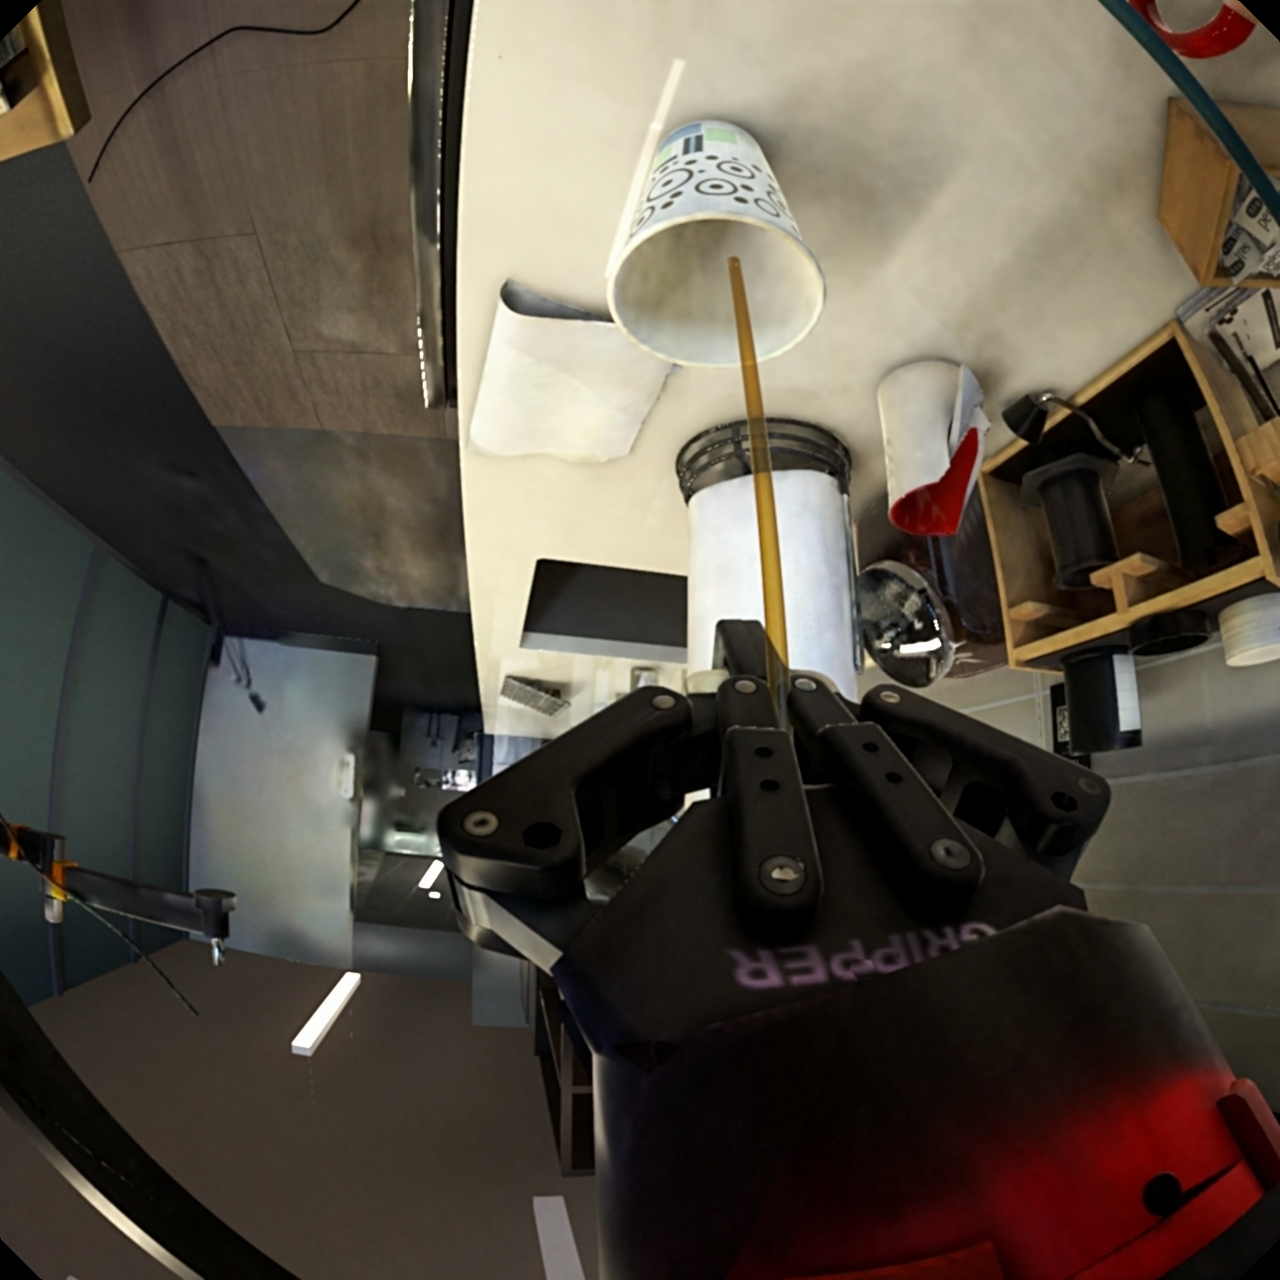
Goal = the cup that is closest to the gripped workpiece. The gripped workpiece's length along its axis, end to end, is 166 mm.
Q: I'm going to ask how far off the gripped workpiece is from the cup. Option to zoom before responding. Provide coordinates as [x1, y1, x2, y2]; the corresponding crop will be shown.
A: [440, 0, 1000, 560]
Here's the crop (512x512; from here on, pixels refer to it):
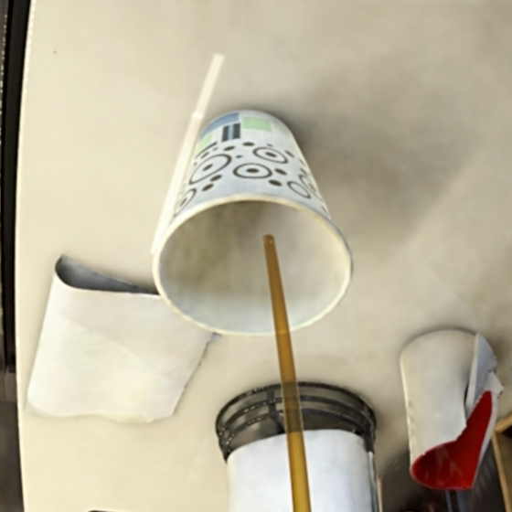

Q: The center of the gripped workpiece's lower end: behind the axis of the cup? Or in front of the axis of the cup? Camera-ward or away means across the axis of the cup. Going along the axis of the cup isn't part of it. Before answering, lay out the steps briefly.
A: Leading end at [268, 238], cup at [253, 274]
Gap along the axis ≈ 16.5 mm
Pushed straight in, it lands at [266, 213]
Its miss has a component of 60.8 px toward the viewer
Scale that way ≈ 1.75 px/mm
Offset = 60.8 / 1.75 = 34.7 mm
So: in front

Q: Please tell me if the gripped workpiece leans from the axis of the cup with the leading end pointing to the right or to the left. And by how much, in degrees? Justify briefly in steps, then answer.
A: Leading end at [268, 238]
50 mm back along its center line: [281, 325]
If it were straight, that would be at [276, 333]
The difference has a component of 5.7 px to the right
At about 3.12 px/mm, that's 5.7 / 3.12 = 1.8 mm
Its rear end leans asin(1.8 / 50) = 2° that way, so its leading end points to the left
So: 2° left

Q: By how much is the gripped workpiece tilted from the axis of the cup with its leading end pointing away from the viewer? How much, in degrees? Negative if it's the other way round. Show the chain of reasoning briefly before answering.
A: If it were straight, the gripped workpiece would be seen about 39° from end-on
It's seen about 35° from end-on
Its rear end leans 39 - 35 = 4° toward the viewer, so its leading end points away from the viewer
So: 4

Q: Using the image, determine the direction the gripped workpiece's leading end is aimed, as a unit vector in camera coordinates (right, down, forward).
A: [0.01, -0.94, 0.34]

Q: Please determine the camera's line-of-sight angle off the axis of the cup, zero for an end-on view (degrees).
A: 43

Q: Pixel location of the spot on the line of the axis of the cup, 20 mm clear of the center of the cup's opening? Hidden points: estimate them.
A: [255, 306]

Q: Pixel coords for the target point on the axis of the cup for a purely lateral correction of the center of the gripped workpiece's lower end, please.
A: [255, 300]
